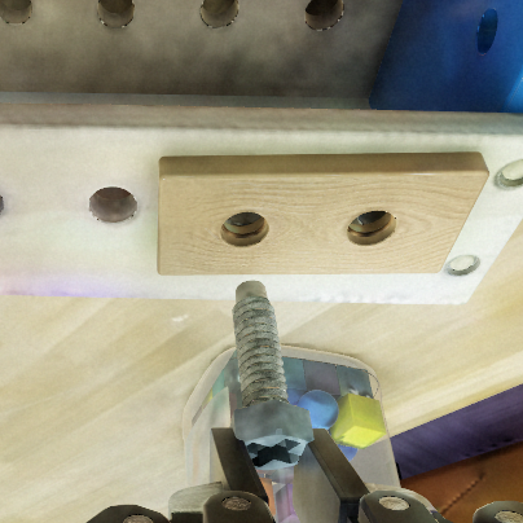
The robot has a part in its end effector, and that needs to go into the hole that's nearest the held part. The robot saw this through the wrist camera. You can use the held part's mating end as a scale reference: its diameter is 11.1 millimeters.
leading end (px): (250, 288)
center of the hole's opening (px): (244, 230)
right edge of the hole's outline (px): (268, 226)
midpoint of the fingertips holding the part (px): (266, 465)
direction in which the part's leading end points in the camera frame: [0.00, -0.84, 0.55]
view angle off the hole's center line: 44.8°
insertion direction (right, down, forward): [0.02, -0.83, 0.56]
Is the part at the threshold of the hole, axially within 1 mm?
no
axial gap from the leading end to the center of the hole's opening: 20 mm
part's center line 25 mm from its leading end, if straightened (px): (258, 362)
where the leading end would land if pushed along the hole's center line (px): (244, 235)
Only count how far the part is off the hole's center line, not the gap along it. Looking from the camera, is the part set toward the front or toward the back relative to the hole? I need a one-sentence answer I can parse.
It is set toward the back.
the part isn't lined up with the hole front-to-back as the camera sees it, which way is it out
back, away from the camera
